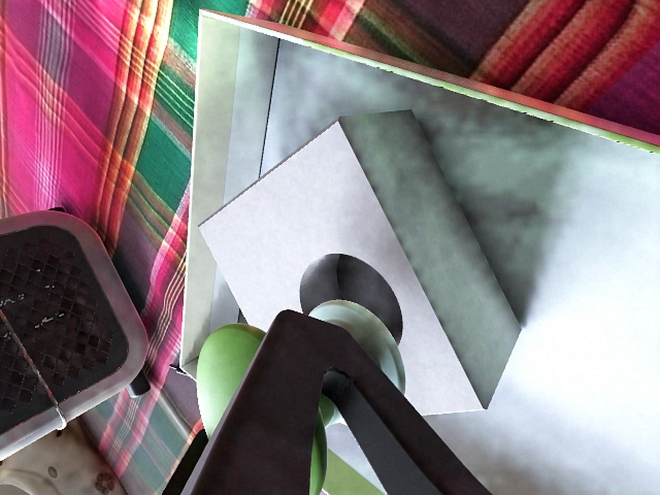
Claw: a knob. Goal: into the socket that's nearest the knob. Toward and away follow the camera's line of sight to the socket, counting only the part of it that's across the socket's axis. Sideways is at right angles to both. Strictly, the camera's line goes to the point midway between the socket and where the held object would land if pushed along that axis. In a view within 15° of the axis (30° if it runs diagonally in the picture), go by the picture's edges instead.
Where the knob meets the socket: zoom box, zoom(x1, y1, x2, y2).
zoom(210, 165, 540, 495)
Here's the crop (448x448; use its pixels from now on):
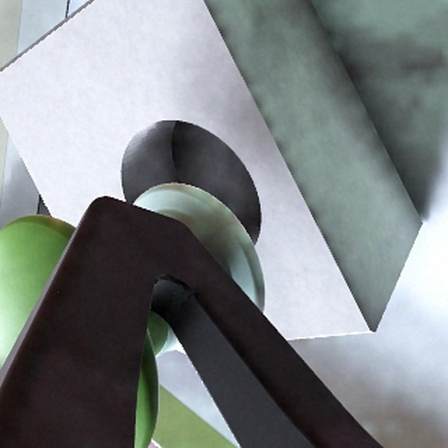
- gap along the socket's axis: 14.0 mm

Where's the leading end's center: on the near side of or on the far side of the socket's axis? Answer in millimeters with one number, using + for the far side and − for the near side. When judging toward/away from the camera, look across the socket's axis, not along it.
-2.7

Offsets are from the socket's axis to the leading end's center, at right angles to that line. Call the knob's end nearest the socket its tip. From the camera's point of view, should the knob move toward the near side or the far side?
Toward the far side.

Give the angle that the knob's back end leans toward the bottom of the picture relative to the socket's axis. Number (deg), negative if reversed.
-11
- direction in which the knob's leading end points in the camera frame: [0.65, -0.13, 0.75]
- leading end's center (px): [190, 268]
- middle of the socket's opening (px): [185, 197]
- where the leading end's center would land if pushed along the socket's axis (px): [227, 231]
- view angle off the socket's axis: 43°
